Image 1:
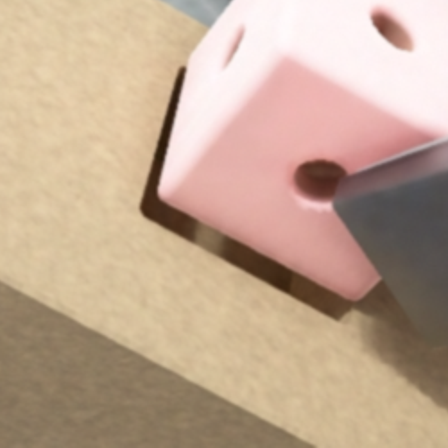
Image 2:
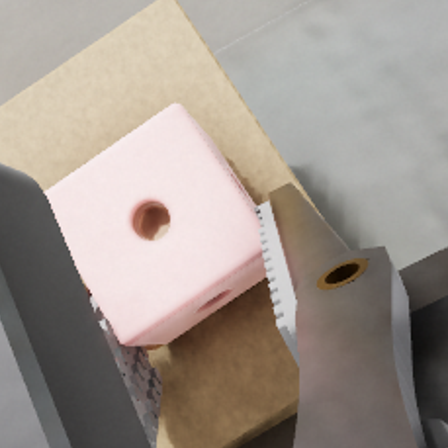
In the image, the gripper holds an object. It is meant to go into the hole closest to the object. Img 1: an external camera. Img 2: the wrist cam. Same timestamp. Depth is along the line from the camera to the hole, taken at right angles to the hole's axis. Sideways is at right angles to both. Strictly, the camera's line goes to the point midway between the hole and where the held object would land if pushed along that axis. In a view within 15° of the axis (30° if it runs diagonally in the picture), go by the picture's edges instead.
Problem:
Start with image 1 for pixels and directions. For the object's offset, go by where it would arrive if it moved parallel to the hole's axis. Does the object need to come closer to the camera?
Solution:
Yes.
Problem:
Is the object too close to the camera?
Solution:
No.
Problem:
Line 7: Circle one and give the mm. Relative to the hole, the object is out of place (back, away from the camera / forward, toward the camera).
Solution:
Back, away from the camera, 2.6 mm
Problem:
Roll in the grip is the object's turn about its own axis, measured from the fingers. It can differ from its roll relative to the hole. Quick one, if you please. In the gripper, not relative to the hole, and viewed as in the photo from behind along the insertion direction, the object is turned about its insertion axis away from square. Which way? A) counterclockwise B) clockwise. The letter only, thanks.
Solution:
A
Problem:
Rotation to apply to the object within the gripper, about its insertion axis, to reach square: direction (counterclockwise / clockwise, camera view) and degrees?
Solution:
clockwise, 8°
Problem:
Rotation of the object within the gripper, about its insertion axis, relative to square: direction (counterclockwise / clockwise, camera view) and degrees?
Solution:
counterclockwise, 8°
